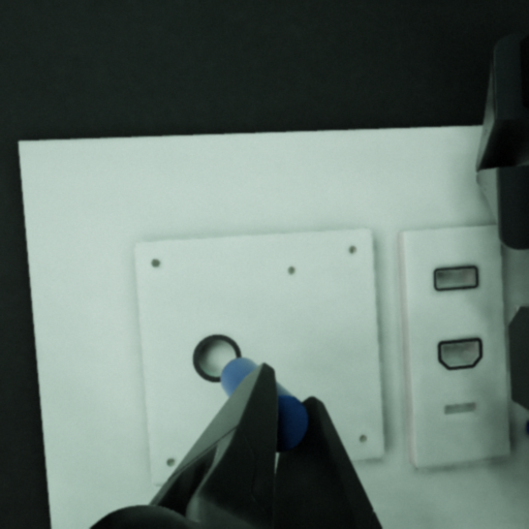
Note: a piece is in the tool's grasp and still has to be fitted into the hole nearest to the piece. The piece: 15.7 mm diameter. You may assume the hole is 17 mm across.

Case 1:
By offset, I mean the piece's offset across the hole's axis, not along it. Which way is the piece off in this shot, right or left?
It's off to the right.

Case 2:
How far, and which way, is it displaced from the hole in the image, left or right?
8.5 mm right

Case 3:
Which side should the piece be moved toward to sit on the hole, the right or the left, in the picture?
left

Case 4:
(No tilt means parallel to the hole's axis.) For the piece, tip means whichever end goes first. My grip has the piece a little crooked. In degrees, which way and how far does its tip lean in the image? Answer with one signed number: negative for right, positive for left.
10°
